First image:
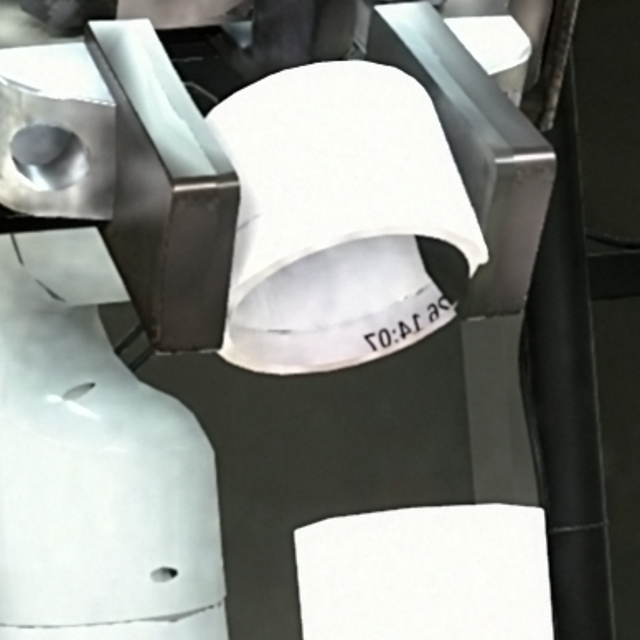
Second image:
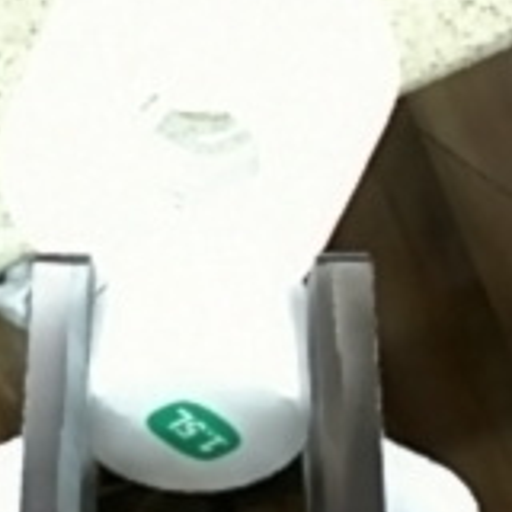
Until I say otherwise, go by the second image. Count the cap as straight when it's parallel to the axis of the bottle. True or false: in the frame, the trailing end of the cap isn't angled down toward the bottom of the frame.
False
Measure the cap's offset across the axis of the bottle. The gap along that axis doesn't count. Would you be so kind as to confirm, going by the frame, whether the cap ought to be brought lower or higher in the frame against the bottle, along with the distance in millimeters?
Higher, 15 mm
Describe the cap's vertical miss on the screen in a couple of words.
Too far down
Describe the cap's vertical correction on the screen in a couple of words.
Move it up
